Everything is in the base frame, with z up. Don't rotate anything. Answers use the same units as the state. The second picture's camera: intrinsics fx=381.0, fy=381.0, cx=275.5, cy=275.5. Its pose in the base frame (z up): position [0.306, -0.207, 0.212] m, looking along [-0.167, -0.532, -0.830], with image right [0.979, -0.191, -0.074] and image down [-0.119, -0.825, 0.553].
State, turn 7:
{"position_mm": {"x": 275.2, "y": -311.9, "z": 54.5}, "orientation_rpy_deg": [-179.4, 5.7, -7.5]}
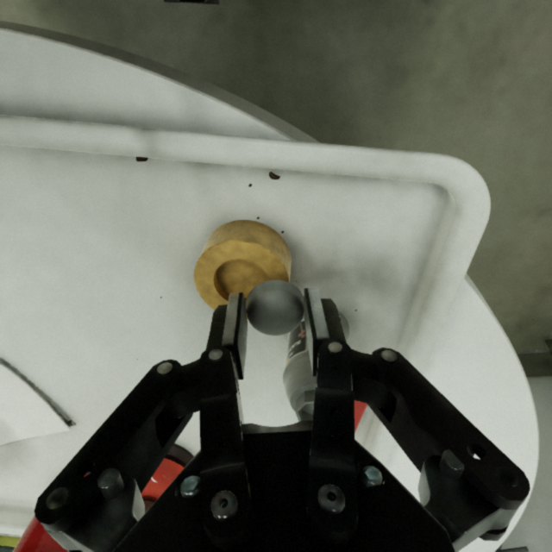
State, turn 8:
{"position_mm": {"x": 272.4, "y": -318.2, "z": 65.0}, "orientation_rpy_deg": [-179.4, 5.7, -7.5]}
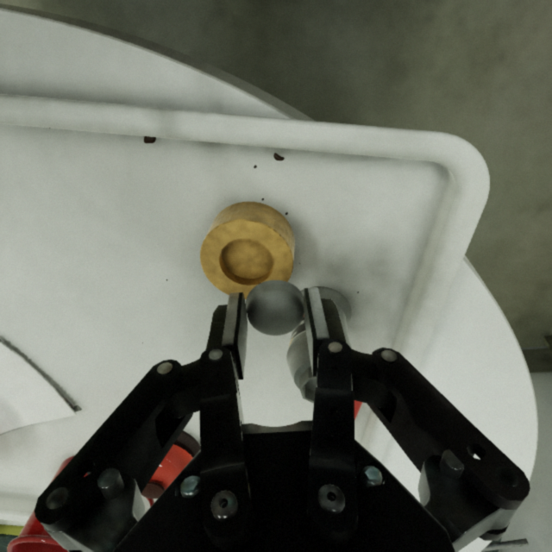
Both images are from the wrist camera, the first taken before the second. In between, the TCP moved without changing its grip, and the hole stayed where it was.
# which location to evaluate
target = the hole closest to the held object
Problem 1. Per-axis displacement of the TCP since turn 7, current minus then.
{"x": -2.8, "y": -6.3, "z": 10.5}
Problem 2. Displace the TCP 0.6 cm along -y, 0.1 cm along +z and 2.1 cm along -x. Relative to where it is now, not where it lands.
{"x": -21.0, "y": -6.0, "z": 1.0}
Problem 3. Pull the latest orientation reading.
[-179.4, 5.7, -7.5]
